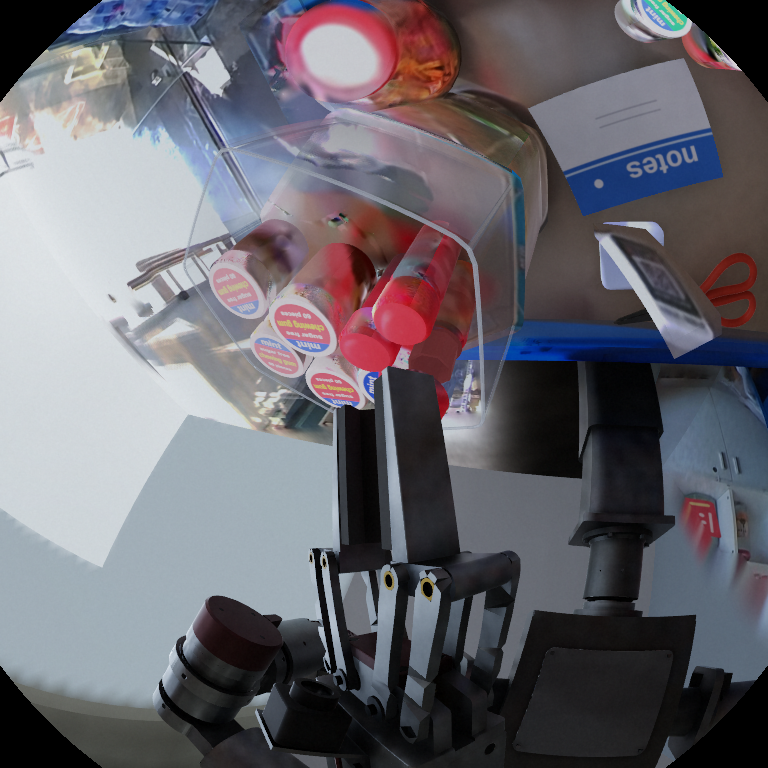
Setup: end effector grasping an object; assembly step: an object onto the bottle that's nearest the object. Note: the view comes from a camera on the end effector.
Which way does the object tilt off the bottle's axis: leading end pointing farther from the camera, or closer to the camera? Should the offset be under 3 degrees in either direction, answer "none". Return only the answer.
Farther

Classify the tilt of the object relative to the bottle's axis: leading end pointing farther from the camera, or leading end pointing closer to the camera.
Farther

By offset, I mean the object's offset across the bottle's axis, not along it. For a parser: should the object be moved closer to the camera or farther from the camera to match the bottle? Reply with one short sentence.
It should be moved farther from the camera.

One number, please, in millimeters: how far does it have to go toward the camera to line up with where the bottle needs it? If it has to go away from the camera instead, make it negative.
-2.3 mm

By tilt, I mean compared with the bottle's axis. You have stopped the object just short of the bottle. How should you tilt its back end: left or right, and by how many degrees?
Right, 11°

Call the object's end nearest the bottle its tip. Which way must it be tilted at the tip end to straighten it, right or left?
left

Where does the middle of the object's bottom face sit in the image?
[420, 393]

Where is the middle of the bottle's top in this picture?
[429, 369]

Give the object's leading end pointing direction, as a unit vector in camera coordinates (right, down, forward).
[0.50, -0.61, 0.61]

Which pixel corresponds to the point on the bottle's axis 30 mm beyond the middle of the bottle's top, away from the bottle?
[412, 418]

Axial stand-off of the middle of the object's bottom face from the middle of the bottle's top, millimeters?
17.1 mm

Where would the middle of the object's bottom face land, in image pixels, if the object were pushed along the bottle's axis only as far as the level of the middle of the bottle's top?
[429, 366]
